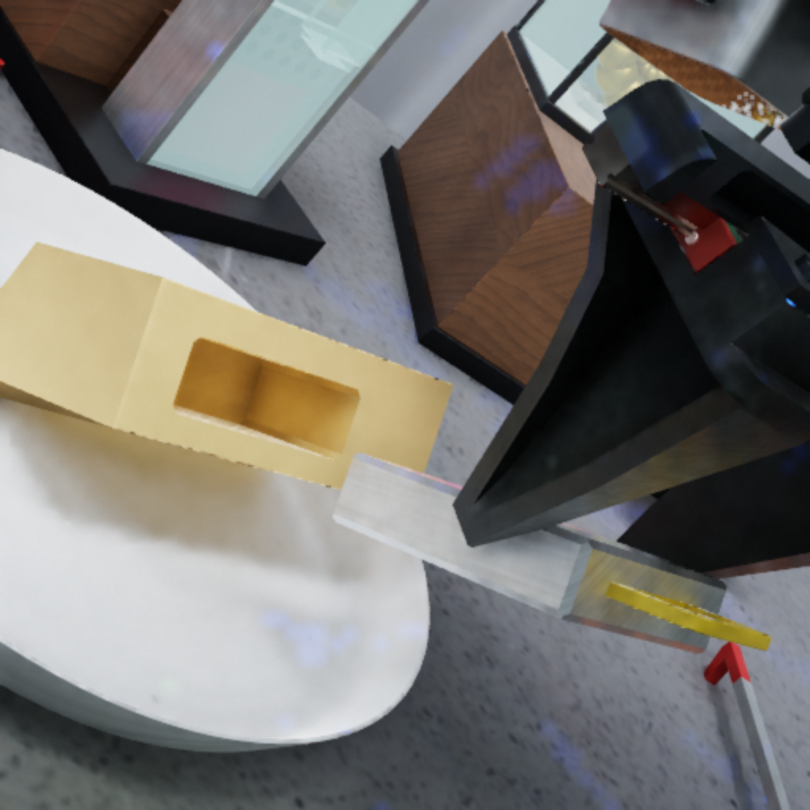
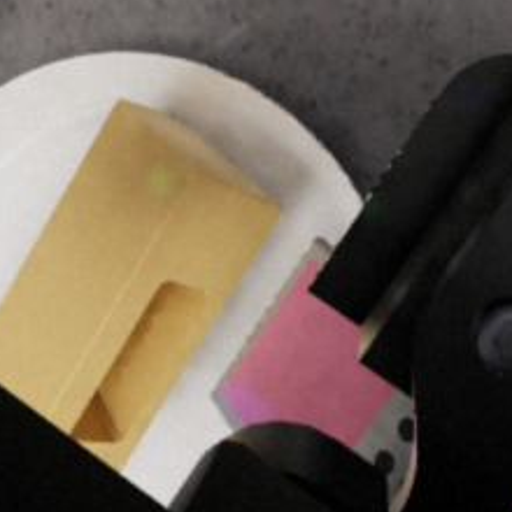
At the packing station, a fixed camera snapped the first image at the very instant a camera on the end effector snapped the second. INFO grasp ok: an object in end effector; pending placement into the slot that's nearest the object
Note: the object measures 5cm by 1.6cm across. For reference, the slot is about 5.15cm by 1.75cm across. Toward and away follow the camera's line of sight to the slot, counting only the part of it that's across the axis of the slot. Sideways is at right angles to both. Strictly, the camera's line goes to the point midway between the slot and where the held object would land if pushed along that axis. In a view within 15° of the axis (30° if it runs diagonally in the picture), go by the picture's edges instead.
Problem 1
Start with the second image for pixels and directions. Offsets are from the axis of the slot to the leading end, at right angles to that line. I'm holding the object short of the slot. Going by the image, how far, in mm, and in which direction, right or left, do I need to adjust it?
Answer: 34.5 mm, left
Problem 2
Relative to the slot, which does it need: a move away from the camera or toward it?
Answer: away
